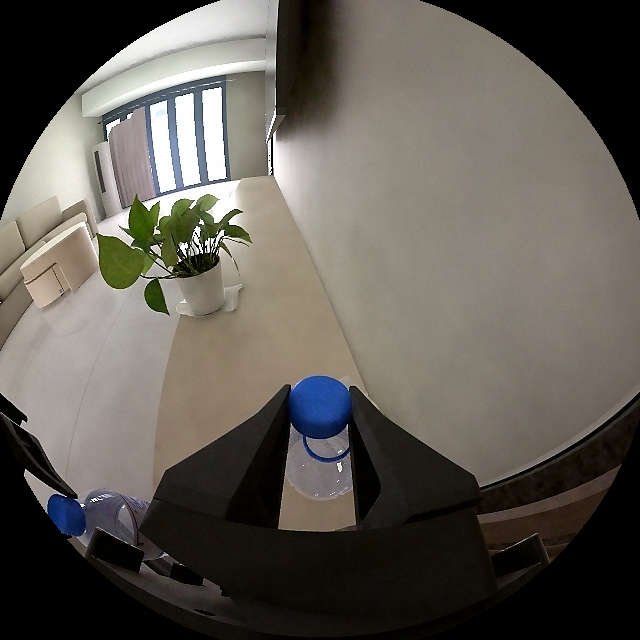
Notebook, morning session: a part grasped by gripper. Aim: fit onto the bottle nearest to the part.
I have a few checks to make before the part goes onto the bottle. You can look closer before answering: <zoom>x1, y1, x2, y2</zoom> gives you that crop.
<zoom>250, 350, 380, 480</zoom>
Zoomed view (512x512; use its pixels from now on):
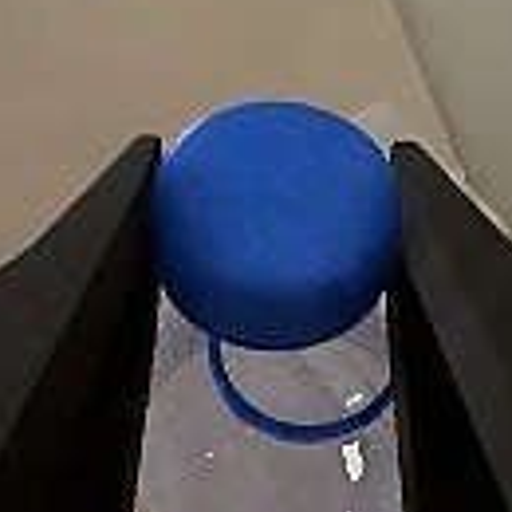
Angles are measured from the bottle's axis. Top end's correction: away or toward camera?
toward
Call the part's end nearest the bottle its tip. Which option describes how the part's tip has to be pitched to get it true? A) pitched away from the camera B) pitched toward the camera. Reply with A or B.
A
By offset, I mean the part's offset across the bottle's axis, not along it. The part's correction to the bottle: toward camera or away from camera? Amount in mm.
Toward camera, 3 mm.
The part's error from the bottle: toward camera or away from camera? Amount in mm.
Away from camera, 3 mm.
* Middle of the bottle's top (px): (314, 319)
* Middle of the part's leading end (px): (273, 248)
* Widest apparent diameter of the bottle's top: 187 px
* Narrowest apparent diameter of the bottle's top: 169 px
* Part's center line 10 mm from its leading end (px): (275, 202)
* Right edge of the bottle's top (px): (408, 328)
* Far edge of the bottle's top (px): (323, 236)
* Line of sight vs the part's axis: 33°
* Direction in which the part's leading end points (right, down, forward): [-0.03, 0.83, 0.56]
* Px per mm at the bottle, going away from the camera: 6.7
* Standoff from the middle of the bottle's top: 15 mm
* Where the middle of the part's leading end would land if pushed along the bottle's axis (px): (270, 291)
